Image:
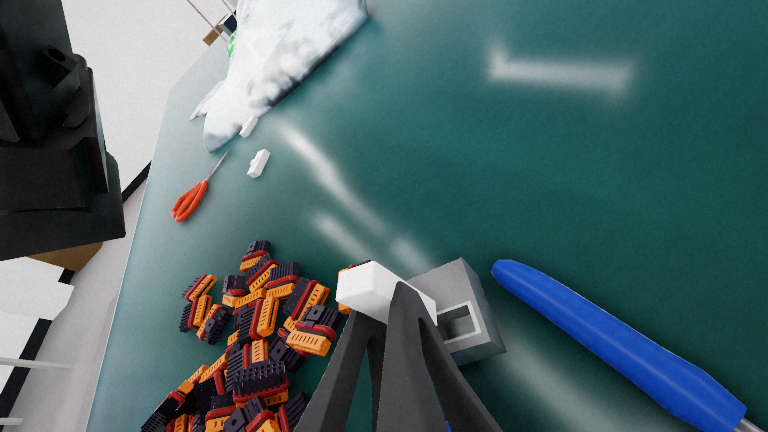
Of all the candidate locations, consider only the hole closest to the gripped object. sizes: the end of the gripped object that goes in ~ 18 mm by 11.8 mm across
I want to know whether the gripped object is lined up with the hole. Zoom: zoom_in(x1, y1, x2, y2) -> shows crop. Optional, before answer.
zoom_in(350, 250, 520, 420)
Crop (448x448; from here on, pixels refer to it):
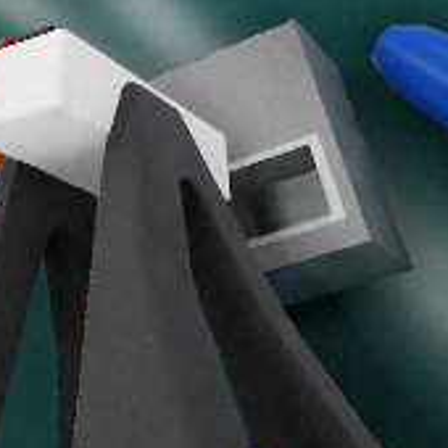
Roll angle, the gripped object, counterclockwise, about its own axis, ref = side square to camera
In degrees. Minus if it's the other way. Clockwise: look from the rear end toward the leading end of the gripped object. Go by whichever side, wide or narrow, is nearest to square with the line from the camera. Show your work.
Across its leading end, its midline runs from (184, 146) to (187, 211)
Square to the camera, that would run from (199, 147) to (171, 208)
So it's rolled about 34° counterclockwise
Final answer: +34
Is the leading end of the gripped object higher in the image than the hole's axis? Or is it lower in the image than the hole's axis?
Lower
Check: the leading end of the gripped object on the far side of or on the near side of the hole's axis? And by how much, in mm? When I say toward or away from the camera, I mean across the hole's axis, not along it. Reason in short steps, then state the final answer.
Leading end at (185, 178), hole at (272, 193)
Gap along the axis ≈ 18.1 mm
Pushed straight in, it lands at (227, 201)
Its miss has a component of 37.1 px to the far side
Scale that way ≈ 4.95 px/mm
Offset = 37.1 / 4.95 = 7.5 mm
Final answer: 7.5 mm to the far side
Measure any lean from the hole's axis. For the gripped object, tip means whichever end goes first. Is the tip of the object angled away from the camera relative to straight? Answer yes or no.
no
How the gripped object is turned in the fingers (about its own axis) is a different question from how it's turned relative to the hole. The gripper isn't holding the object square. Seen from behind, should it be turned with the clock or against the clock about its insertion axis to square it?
It should be turned against the clock.
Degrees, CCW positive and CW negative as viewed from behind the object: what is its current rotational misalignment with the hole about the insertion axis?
-9°
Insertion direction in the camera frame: [0.54, 0.49, 0.68]
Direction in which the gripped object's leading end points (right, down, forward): [0.60, 0.51, 0.62]
